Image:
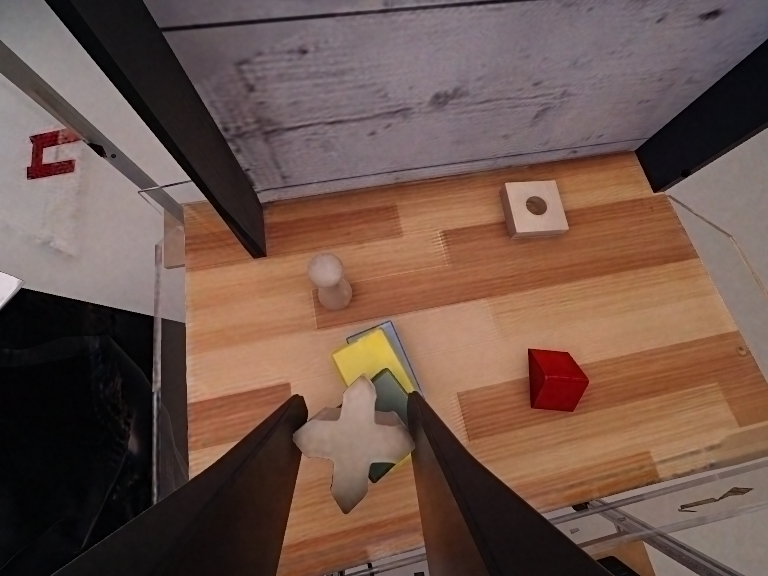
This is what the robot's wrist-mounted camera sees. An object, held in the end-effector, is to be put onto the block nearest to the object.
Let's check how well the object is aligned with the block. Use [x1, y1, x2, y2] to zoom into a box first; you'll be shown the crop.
[180, 270, 420, 510]
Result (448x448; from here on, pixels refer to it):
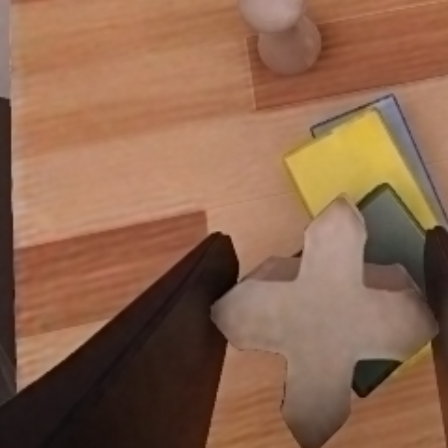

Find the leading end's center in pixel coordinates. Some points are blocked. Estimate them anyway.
x=332, y=286

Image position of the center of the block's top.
x=374, y=285

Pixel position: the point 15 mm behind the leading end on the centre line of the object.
x=328, y=303

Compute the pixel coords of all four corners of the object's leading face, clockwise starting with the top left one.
x=238, y=280, x=344, y=189, x=425, y=291, x=320, y=391

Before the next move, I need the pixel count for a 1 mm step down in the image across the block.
5.5

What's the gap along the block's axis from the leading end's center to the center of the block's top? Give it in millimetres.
Can't tell exactly when looking along the axis: about 1 to 14 mm. A side view would settle it.

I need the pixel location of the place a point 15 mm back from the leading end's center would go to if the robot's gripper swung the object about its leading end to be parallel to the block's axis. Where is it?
x=329, y=301

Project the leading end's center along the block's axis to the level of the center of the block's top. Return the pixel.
x=333, y=280

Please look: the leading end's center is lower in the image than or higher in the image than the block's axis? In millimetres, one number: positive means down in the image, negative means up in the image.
-1.1

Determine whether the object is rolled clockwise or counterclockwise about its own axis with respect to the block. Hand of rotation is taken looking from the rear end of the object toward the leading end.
Counterclockwise

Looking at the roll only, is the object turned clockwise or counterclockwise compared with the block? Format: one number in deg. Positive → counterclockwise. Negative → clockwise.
2

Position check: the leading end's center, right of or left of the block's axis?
Left

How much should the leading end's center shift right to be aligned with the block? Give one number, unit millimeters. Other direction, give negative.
8.1

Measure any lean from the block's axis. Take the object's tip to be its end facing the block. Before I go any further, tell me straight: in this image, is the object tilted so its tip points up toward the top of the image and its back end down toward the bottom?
Yes
